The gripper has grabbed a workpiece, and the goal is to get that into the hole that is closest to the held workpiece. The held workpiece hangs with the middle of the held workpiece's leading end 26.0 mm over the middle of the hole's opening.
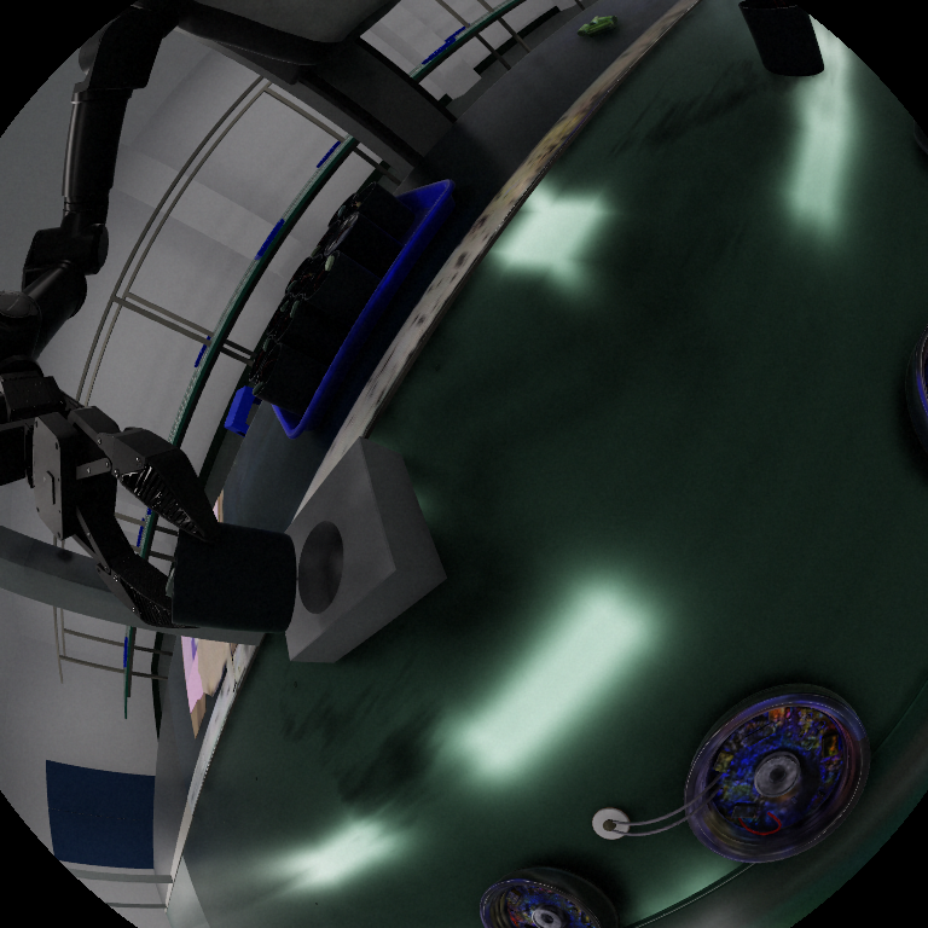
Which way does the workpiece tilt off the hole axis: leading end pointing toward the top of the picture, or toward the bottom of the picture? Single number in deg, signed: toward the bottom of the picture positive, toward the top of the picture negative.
-4
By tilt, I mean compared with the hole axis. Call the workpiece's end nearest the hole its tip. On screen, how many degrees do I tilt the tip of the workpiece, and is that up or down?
4°, down
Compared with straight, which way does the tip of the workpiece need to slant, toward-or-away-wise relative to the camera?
Away from the camera
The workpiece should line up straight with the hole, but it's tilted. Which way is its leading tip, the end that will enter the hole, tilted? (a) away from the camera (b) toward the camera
b
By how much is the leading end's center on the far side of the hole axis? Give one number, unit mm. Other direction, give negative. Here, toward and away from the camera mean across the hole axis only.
-5.8
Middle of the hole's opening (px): x=318, y=566
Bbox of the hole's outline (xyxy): [297, 520, 343, 614]
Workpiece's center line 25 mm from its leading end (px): x=245, y=579
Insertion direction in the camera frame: [0.65, 0.31, 0.69]
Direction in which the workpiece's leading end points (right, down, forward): [0.75, 0.21, 0.62]
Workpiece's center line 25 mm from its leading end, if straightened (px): x=246, y=576
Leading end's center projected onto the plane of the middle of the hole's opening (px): x=319, y=589
